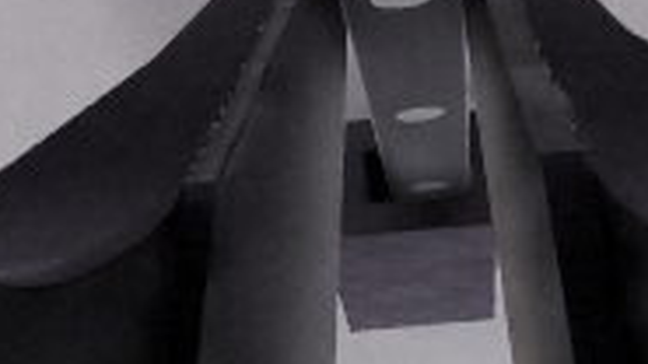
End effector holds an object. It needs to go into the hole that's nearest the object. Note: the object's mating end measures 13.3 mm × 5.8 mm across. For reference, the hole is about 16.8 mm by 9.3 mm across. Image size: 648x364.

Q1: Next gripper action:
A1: Tilt the object's back end 9 degrees farther from the camera, pivoting on its leading end. Roll it 2 degrees clockwise, as seen from its back end. Move the object 3 mm left and 3 mm farther from the camera. Then slide it straight in.
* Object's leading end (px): (430, 184)
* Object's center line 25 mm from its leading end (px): (425, 150)
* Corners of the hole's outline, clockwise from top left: (360, 150), (458, 142), (463, 195), (362, 203)
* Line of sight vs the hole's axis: 21 degrees
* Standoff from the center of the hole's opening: 0 mm
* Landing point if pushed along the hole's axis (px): (430, 185)
